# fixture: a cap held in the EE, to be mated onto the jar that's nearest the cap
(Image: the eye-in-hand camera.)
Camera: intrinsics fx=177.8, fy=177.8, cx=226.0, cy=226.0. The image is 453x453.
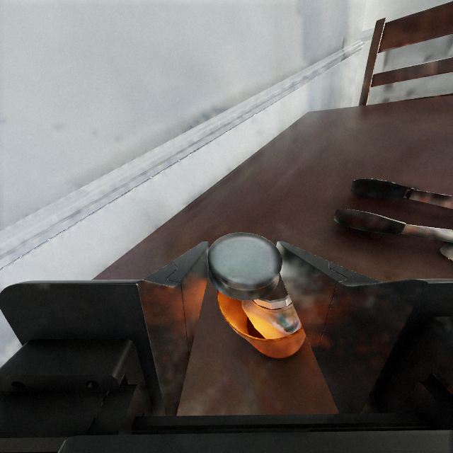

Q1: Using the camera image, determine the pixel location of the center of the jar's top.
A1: (270, 276)
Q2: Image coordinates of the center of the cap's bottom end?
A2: (243, 269)
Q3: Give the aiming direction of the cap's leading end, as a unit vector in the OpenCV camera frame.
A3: [-0.01, 0.83, 0.56]
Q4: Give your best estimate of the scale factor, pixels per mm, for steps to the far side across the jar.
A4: 1.4
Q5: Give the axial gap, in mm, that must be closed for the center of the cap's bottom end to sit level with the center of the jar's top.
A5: 17.9 mm
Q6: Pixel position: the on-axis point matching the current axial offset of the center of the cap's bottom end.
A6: (266, 260)
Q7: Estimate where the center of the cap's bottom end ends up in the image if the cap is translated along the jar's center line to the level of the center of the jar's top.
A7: (248, 284)
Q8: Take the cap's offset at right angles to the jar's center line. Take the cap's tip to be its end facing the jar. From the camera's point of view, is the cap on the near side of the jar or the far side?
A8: The near side.
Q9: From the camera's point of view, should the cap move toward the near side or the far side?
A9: Toward the far side.
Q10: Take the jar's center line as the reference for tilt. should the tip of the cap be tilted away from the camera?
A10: yes
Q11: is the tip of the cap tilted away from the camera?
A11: no
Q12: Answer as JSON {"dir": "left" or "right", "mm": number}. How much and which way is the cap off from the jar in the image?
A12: {"dir": "left", "mm": 15.2}
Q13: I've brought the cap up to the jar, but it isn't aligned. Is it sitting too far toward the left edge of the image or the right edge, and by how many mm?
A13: The left edge, 15.2 mm
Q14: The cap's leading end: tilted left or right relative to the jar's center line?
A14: left
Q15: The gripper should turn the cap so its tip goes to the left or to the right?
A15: So the tip goes to the right.
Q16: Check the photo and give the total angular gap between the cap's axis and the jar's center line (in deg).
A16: 18
